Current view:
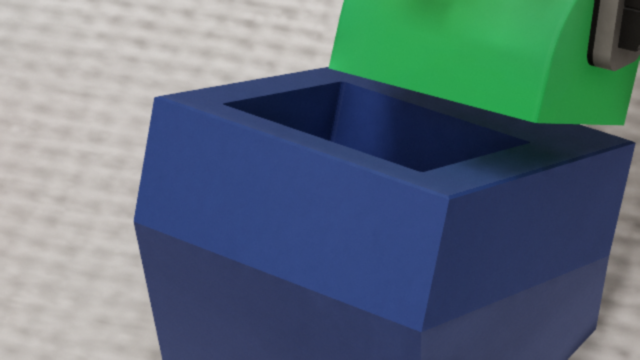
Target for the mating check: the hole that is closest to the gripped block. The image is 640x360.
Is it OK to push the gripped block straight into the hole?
Not yet. Tilt the gripped block's tail end 8° toward the camera, pivoting on its leading end. Shift the gripped block 25.4 mm left and 8.0 mm away from the camera. Then slide it straight in.

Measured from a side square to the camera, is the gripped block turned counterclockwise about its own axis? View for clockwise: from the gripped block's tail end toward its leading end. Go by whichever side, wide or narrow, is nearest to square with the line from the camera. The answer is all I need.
no

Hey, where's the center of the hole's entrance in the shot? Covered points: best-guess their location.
[379, 123]

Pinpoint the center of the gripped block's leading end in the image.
[479, 97]

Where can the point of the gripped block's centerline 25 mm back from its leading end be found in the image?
[499, 7]

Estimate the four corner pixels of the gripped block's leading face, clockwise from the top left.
[326, 67], [430, 75], [625, 125], [535, 123]

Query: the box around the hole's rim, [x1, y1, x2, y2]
[220, 81, 531, 172]

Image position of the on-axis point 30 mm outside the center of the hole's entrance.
[400, 18]

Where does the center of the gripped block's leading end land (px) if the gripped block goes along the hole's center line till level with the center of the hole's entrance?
[468, 148]
